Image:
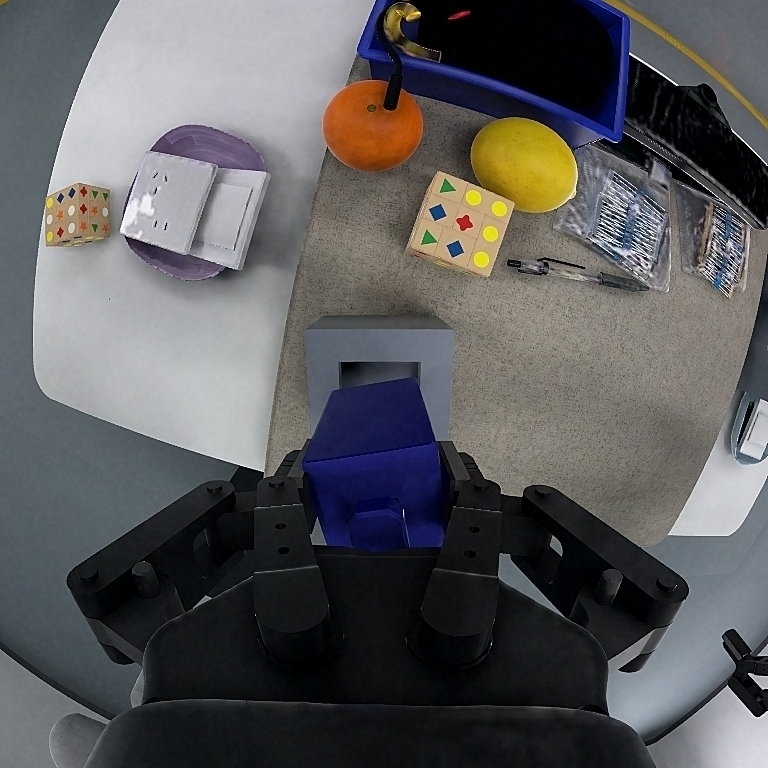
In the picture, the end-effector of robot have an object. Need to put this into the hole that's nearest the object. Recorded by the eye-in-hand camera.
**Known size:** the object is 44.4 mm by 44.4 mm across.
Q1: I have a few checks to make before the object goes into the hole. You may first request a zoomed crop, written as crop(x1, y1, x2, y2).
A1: crop(270, 290, 560, 580)
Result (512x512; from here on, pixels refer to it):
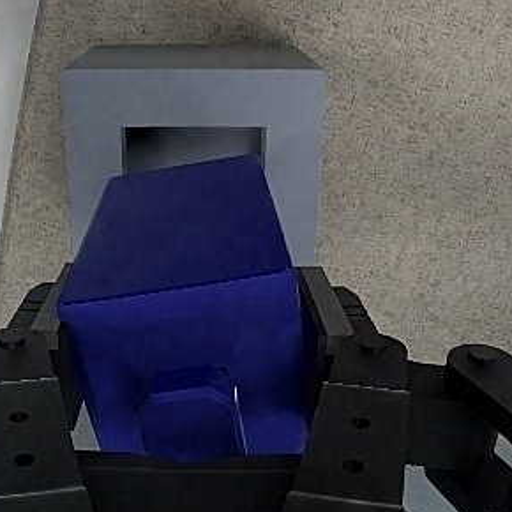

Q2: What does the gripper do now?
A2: Twist the object 10° clockwise, as seen from its rear end. Then push it straight in.

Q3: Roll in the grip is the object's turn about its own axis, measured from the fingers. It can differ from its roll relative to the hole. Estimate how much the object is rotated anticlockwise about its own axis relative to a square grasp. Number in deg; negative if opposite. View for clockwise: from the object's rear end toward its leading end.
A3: 11

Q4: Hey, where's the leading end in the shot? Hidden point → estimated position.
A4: x=195, y=234

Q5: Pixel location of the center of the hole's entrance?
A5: x=193, y=195

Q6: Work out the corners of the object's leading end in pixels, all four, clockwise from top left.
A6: x=107, y=176, x=258, y=151, x=279, y=287, x=138, y=309

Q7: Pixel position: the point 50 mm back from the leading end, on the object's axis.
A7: x=194, y=318

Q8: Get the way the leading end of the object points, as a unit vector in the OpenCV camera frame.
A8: [0.00, -0.29, 0.96]

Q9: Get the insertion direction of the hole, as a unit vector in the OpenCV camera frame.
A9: [-0.01, -0.29, 0.96]

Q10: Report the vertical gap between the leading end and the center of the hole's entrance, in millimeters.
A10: 34.6 mm

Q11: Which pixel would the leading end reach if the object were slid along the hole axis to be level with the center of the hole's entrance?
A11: x=195, y=196
